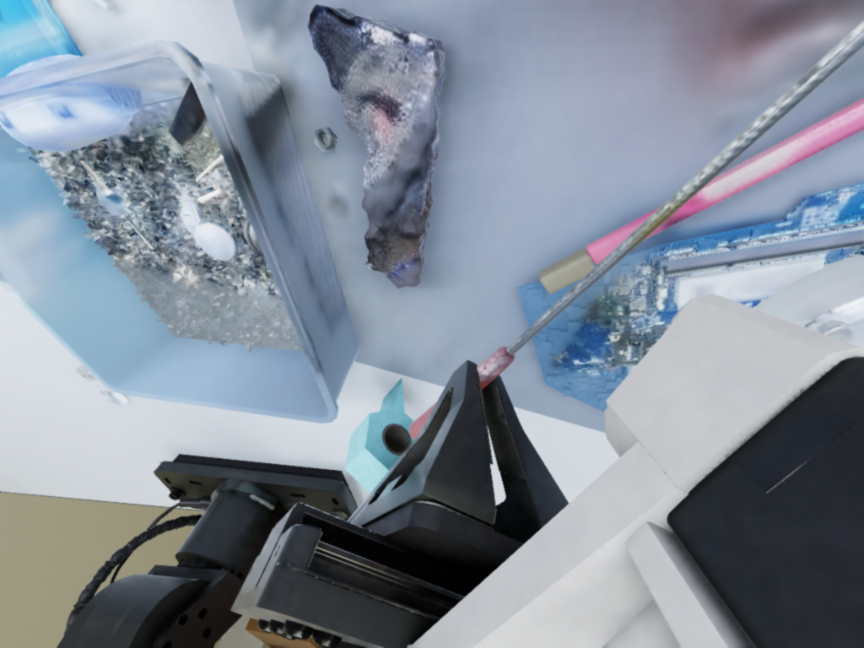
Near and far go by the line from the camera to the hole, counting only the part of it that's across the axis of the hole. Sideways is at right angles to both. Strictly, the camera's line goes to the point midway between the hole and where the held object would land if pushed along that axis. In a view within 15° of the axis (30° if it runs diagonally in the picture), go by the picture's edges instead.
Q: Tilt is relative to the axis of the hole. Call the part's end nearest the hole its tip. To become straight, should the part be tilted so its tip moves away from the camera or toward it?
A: It should be tilted so its tip moves toward the camera.

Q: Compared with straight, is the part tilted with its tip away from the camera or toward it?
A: It's tilted with its tip away from the camera.

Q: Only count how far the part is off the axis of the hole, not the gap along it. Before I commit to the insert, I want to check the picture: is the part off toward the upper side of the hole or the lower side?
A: It's off toward the lower side in the picture.

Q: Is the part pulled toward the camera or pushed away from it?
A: pushed

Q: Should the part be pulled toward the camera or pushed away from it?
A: pulled
